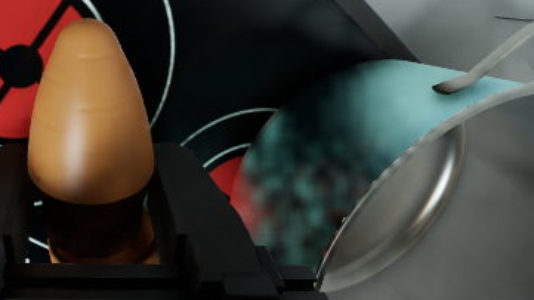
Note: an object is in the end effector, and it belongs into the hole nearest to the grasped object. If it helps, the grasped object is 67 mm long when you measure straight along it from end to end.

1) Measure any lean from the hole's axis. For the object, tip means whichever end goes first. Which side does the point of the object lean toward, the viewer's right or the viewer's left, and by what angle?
The viewer's left, 7°
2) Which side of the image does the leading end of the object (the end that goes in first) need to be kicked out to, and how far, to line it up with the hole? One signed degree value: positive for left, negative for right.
-7°
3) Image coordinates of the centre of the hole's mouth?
(103, 229)
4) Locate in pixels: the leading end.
(92, 219)
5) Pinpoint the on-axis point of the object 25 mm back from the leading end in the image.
(90, 154)
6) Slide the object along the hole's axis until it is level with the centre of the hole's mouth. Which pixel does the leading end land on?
(94, 231)
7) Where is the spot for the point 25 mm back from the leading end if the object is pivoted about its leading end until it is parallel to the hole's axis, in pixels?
(80, 152)
